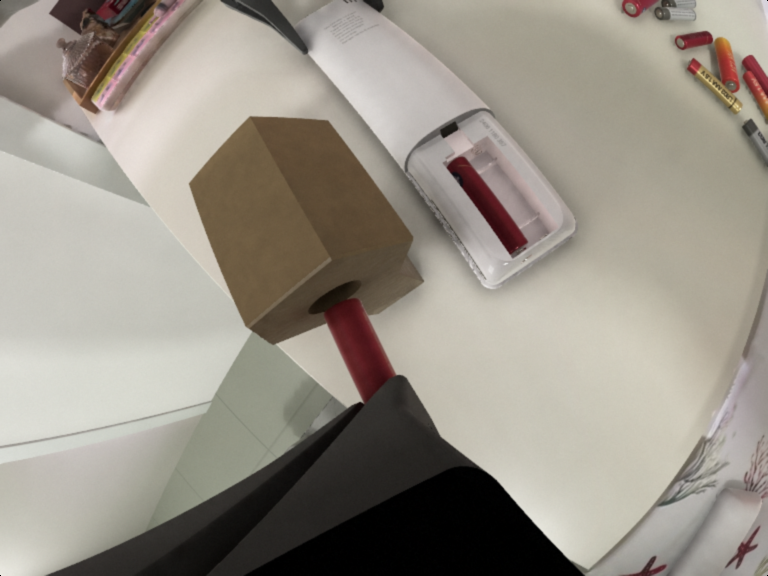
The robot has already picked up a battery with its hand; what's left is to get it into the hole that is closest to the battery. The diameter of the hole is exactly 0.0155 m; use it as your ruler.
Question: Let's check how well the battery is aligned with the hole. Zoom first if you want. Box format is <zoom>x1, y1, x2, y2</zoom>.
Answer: <zoom>270, 210, 450, 390</zoom>
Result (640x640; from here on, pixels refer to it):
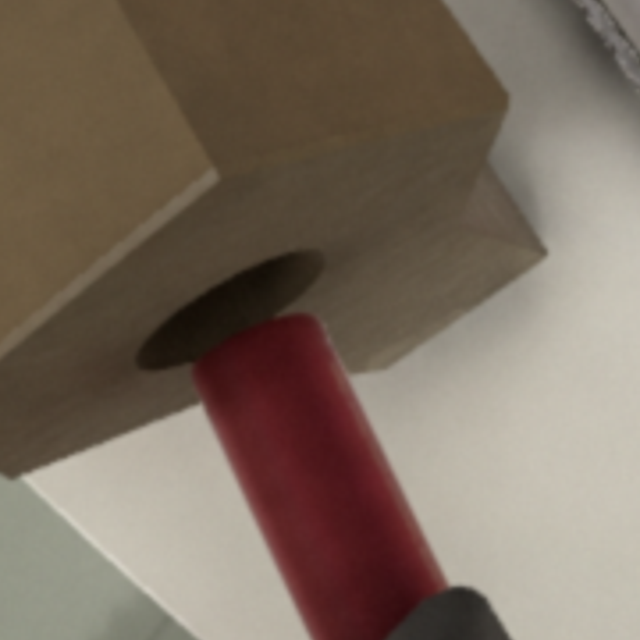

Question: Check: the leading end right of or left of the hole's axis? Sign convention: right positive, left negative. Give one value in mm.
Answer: 0.2

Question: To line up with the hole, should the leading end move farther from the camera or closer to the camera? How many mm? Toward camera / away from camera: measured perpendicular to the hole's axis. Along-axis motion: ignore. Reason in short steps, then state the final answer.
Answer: Leading end at (251, 339), hole at (232, 312)
Gap along the axis ≈ 1.9 mm
Pushed straight in, it lands at (238, 317)
Its miss has a component of 6.9 px farther from the camera
Scale that way ≈ 3.63 px/mm
Offset = 6.9 / 3.63 = 1.9 mm
Answer: Closer, 1.9 mm

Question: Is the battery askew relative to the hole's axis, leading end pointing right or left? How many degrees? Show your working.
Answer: Leading end at (251, 339)
20 mm back along its center line: (373, 597)
If it were straight, that would be at (399, 583)
The difference has a component of 29.5 px left
At about 14.62 px/mm, that's 29.5 / 14.62 = 2.0 mm
Its back end leans asin(2.0 / 20) = 6° that way, so its leading end points right
Answer: Right, 6°

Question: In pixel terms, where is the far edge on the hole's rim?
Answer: (245, 335)

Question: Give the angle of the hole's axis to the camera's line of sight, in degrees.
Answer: 75°

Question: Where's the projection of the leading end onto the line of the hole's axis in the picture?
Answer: (245, 334)
